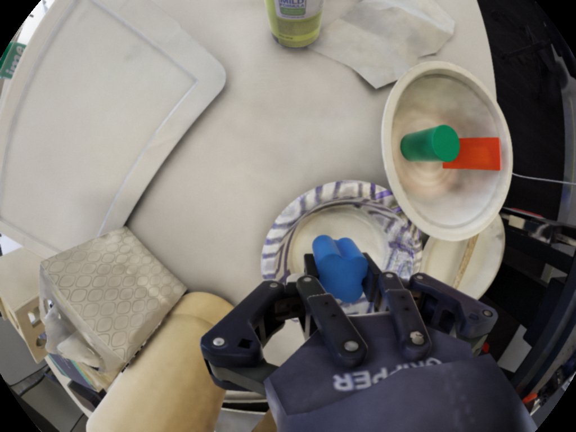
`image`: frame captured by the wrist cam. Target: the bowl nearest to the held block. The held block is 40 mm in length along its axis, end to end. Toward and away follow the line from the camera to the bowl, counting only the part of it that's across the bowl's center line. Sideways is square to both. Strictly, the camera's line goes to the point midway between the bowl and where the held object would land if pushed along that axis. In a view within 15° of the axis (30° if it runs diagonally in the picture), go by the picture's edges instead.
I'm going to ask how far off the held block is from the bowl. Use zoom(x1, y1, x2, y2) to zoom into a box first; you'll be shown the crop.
zoom(200, 102, 530, 432)
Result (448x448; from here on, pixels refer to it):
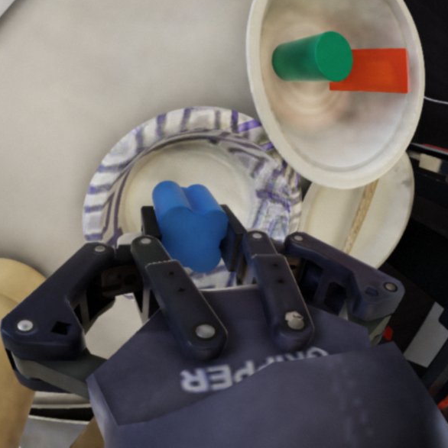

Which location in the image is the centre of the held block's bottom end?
x=179, y=210

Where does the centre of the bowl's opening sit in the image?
x=201, y=229

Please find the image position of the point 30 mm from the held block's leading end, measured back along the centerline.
x=188, y=232

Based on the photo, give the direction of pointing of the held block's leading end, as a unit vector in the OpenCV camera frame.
[0.02, -0.22, 0.98]

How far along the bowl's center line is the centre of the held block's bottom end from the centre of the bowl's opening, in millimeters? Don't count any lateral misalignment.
1.9 mm

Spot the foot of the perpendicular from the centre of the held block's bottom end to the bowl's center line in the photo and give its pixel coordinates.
x=202, y=230

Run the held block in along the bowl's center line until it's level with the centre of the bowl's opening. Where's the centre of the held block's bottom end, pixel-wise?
x=178, y=209

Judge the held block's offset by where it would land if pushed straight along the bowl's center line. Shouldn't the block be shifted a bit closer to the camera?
No

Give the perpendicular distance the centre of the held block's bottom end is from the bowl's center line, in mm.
21.2 mm
